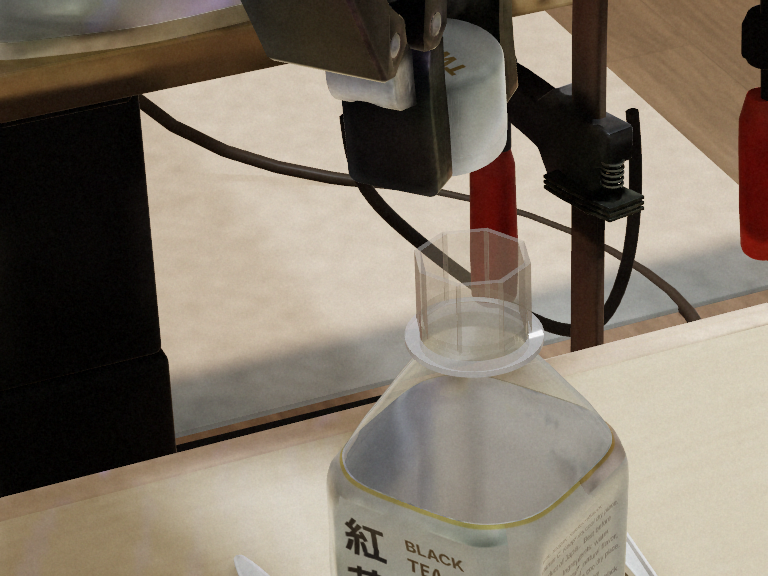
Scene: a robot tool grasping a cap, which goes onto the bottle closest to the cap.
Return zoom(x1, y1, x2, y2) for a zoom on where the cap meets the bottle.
zoom(260, 20, 600, 360)
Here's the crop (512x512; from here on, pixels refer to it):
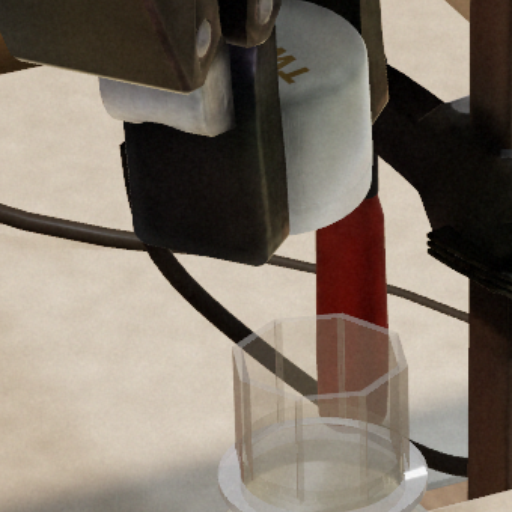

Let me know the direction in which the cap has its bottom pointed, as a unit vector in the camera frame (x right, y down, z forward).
[0.01, 0.79, 0.61]

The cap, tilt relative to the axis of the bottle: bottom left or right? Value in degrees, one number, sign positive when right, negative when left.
-2

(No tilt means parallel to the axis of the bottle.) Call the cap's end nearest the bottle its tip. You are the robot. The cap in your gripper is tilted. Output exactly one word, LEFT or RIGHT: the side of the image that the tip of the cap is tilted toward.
LEFT

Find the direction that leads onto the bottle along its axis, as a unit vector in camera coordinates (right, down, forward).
[0.04, 0.86, 0.51]

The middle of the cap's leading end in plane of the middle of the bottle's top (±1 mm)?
no

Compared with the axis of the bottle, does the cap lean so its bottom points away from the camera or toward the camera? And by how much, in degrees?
away, 7°

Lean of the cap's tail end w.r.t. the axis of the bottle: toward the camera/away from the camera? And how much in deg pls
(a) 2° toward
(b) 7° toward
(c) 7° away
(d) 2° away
b

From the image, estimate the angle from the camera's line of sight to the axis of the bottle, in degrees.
60°

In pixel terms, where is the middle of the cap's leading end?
[264, 173]

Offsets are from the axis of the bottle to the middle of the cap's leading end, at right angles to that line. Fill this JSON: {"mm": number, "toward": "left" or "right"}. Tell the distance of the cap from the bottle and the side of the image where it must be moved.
{"mm": 7, "toward": "right"}

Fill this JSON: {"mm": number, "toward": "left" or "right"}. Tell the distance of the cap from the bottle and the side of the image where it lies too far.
{"mm": 7, "toward": "left"}

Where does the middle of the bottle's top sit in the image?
[319, 356]

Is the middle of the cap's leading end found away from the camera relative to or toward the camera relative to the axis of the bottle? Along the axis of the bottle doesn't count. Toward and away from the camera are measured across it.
away
